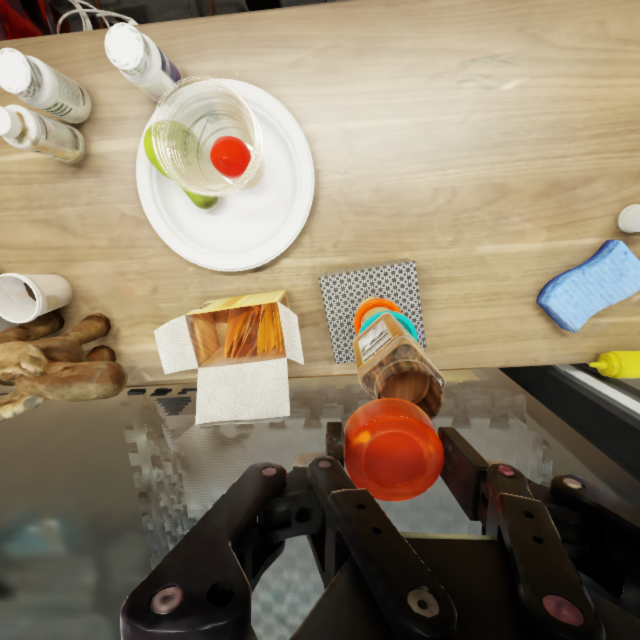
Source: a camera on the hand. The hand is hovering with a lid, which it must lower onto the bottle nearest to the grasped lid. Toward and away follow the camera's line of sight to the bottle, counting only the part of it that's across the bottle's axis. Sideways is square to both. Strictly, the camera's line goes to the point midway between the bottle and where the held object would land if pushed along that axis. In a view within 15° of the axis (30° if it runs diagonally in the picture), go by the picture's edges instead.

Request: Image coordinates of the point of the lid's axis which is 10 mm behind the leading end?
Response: (392, 452)
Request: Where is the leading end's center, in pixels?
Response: (388, 440)
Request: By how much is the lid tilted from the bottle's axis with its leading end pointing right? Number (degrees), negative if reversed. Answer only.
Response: -1
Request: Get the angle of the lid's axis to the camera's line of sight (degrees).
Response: 34
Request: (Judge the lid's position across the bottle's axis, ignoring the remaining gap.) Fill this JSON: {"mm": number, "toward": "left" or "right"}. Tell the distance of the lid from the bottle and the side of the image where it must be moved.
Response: {"mm": 17.9, "toward": "right"}
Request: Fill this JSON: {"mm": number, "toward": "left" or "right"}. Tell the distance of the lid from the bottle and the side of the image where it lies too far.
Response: {"mm": 17.9, "toward": "left"}
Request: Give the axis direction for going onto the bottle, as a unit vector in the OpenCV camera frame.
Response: [0.04, -0.24, 0.97]
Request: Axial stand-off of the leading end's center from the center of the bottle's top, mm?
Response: 34.1 mm
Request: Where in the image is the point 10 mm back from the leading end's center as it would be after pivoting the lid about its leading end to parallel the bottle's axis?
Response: (391, 453)
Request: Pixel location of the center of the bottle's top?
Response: (410, 398)
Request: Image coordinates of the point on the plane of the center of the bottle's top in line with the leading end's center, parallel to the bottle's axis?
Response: (379, 405)
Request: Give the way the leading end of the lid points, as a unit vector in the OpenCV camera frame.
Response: [0.02, -0.23, 0.97]
